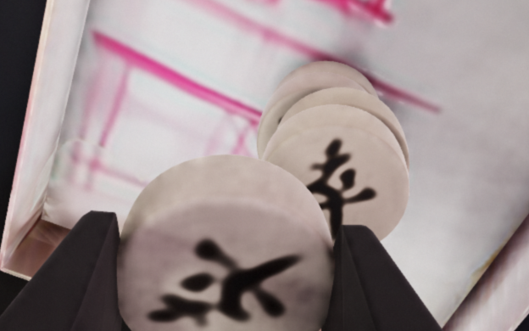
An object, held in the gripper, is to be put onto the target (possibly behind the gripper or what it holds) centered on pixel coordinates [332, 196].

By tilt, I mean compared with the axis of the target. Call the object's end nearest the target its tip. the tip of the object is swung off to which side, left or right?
left

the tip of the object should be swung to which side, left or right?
right

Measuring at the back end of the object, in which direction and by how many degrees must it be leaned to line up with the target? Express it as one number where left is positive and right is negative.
+7°

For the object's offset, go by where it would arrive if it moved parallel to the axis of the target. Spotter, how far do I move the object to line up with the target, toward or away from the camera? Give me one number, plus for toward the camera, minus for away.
-6.9 mm

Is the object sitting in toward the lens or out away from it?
in

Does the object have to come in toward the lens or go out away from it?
out

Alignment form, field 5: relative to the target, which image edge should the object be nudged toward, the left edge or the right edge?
Right edge
